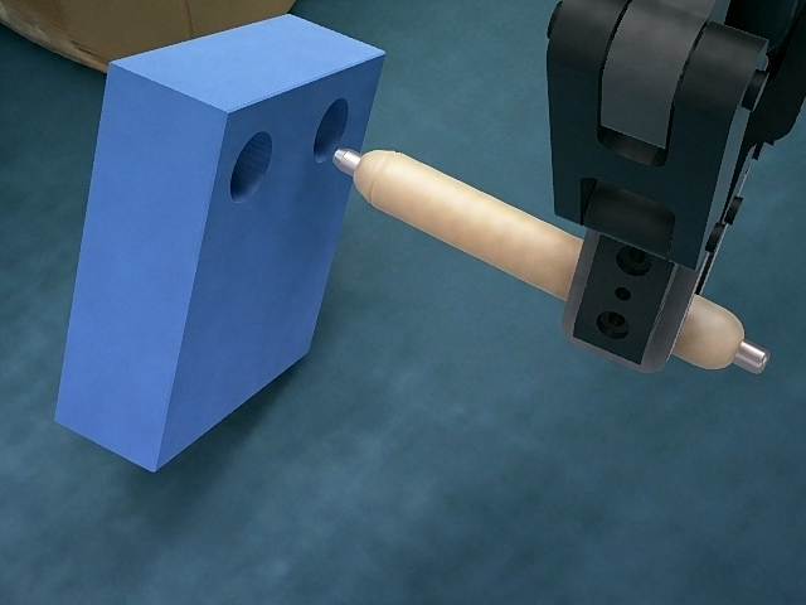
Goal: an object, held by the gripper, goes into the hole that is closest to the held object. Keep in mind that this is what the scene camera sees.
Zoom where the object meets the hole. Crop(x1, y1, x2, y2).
crop(190, 10, 500, 320)
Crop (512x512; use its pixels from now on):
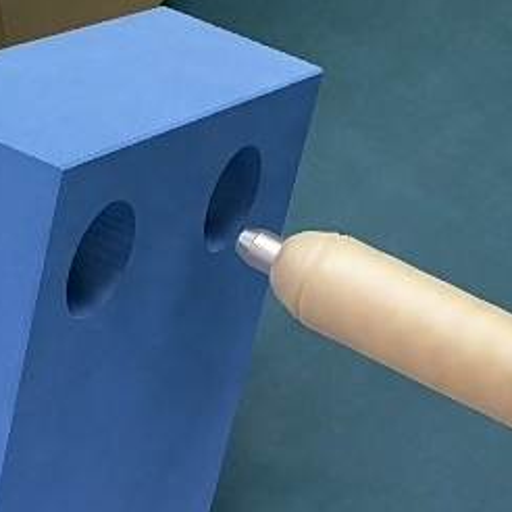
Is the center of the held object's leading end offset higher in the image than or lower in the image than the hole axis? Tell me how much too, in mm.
Lower, 4.5 mm
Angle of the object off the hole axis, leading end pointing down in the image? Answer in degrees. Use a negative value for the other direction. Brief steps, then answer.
Leading end at (240, 239)
30 mm back along its center line: (444, 338)
If it were straight, that would be at (446, 326)
The difference has a component of 12.2 px down in the image
At about 7.96 px/mm, that's 12.2 / 7.96 = 1.5 mm
Its back end leans asin(1.5 / 30) = 3° that way, so its leading end points up in the image
Final answer: -3
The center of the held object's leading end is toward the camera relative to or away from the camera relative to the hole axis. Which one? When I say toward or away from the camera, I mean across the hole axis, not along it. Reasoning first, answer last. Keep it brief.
Leading end at (240, 239), hole at (233, 198)
Gap along the axis ≈ 6.5 mm
Pushed straight in, it lands at (197, 220)
Its miss has a component of 24.9 px toward the camera
Scale that way ≈ 2.81 px/mm
Offset = 24.9 / 2.81 = 8.9 mm
Final answer: Toward
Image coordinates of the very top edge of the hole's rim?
(254, 145)
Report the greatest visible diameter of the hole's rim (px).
114 px
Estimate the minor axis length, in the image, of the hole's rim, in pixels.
42 px
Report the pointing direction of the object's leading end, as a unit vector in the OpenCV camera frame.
[-0.87, -0.44, 0.21]
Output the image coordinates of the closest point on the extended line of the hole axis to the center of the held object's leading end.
(275, 216)
